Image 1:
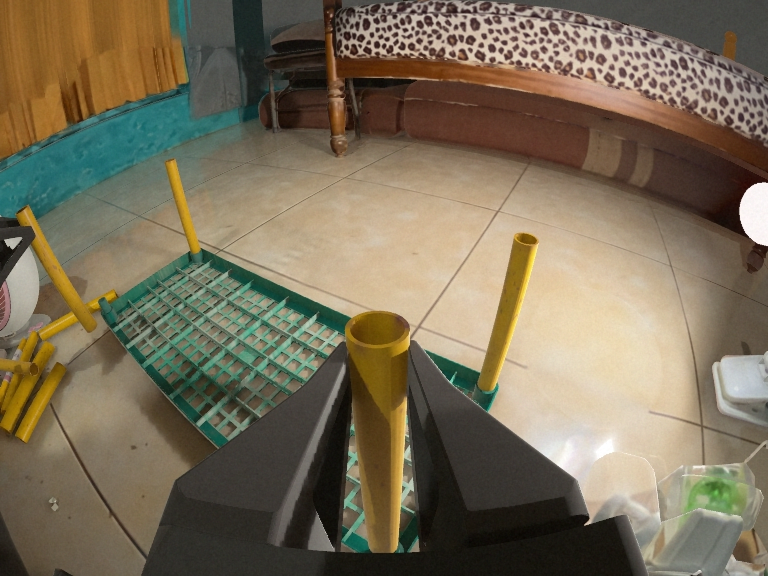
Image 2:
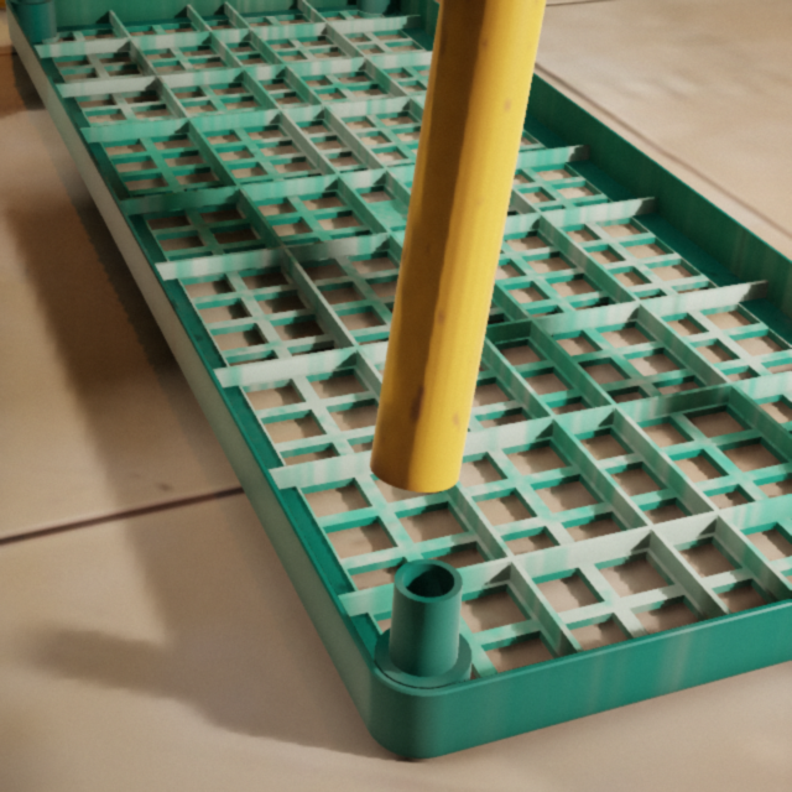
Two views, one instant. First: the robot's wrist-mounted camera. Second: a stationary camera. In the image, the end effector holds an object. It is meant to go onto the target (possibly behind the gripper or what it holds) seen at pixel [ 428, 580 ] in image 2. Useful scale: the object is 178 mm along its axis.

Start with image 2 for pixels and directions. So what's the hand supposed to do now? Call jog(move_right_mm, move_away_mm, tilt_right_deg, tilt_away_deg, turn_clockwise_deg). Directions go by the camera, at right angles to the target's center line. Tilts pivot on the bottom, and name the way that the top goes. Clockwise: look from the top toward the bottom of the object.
jog(4.8, -0.1, -5, -8, 0)
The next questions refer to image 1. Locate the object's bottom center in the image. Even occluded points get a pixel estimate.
[383, 543]
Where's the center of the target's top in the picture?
[389, 547]
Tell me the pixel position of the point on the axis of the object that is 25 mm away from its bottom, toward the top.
[382, 530]
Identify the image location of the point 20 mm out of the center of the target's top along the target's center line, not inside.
[389, 542]
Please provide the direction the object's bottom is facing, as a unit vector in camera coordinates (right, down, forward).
[0.01, 0.88, 0.48]
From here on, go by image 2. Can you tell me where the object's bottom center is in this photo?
[414, 470]
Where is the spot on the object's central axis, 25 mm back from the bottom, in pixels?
[431, 365]
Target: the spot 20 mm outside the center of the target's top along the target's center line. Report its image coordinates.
[433, 509]
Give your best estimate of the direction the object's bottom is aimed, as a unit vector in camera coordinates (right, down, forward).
[-0.14, 0.90, 0.41]
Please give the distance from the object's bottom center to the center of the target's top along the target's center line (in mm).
30 mm
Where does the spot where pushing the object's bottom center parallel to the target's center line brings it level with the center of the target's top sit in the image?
[407, 578]
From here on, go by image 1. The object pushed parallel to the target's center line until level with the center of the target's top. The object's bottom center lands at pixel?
[383, 550]
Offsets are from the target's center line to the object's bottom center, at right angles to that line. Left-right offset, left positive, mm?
4 mm
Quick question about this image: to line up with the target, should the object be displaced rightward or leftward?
It should be displaced rightward.
